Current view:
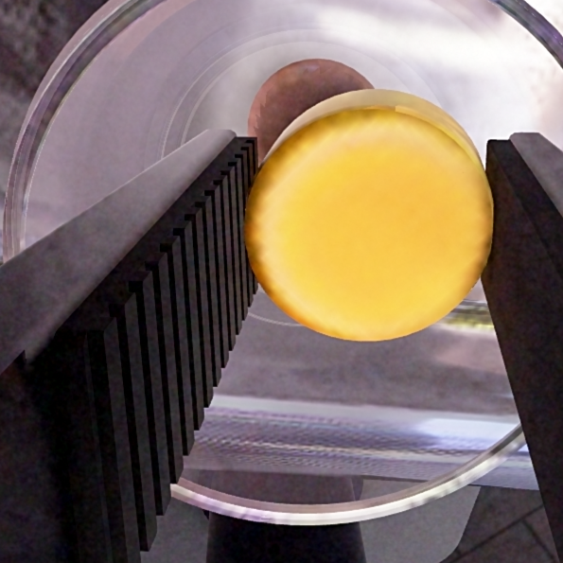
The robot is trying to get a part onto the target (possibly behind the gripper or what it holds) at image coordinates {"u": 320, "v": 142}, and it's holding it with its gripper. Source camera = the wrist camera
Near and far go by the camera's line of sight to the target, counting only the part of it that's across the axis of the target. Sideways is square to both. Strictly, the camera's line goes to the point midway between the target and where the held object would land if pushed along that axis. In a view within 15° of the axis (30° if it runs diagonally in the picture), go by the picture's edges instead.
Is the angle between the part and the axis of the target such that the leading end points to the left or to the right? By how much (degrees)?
8° right
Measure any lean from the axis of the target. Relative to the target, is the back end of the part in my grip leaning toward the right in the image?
No
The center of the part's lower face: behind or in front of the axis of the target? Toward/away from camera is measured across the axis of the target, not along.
behind
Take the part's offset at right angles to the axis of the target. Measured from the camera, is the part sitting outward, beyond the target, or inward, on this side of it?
Outward
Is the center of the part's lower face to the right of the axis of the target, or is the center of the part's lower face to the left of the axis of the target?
right
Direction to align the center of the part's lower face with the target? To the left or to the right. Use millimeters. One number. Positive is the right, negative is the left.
-3.9
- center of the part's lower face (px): (371, 199)
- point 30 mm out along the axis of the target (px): (339, 196)
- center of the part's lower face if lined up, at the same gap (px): (333, 181)
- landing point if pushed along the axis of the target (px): (351, 158)
